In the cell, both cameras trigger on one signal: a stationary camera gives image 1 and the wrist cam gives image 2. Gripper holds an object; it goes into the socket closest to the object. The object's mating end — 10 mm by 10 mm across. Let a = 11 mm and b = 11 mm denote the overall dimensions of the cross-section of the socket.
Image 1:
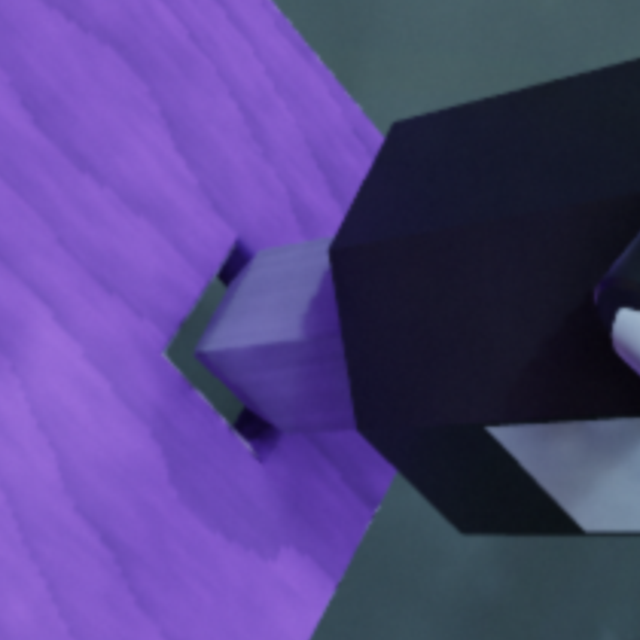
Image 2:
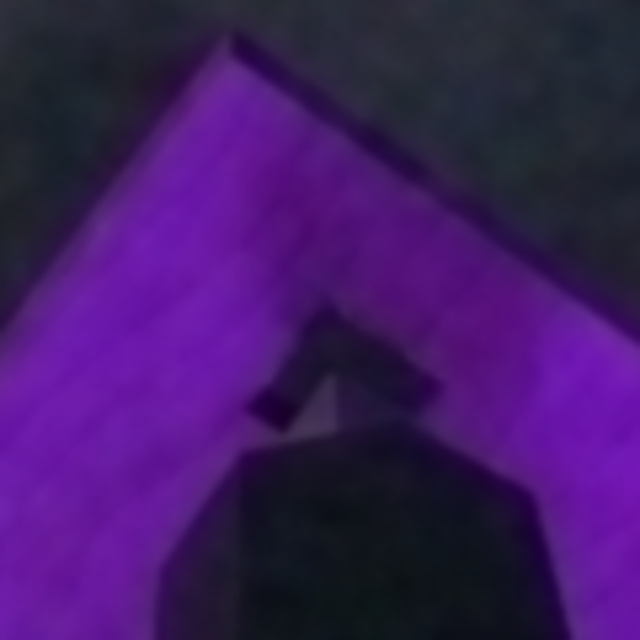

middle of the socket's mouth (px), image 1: (250, 346)
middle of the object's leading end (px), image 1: (240, 345)
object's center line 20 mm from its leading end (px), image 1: (432, 320)
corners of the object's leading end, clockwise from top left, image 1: (229, 271), (294, 336), (251, 421), (182, 355)
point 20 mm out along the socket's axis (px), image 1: (434, 321)
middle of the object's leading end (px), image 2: (347, 424)
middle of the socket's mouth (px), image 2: (344, 397)
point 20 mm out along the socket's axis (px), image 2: (355, 537)
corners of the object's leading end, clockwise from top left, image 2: (332, 362), (416, 410), (361, 483), (278, 438)
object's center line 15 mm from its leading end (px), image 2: (355, 523)
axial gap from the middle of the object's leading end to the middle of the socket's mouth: 1.1 mm
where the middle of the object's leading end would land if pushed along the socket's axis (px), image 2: (346, 417)
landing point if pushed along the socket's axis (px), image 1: (231, 347)

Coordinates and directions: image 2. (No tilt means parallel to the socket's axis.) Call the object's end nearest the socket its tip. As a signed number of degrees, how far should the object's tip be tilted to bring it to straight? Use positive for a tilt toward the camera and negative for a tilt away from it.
+2°

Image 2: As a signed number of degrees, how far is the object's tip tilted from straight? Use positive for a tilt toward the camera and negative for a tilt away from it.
-2°

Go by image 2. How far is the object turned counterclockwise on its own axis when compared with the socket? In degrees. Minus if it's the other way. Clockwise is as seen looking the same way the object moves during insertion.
4

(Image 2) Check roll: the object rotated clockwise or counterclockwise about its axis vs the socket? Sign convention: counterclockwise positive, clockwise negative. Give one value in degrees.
4

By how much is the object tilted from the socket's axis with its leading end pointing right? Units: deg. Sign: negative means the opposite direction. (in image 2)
0

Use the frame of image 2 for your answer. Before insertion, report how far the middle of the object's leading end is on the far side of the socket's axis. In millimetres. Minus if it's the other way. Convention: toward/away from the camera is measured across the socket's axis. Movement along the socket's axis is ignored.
1.9

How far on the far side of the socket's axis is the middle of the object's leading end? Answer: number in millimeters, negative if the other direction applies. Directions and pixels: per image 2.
1.9
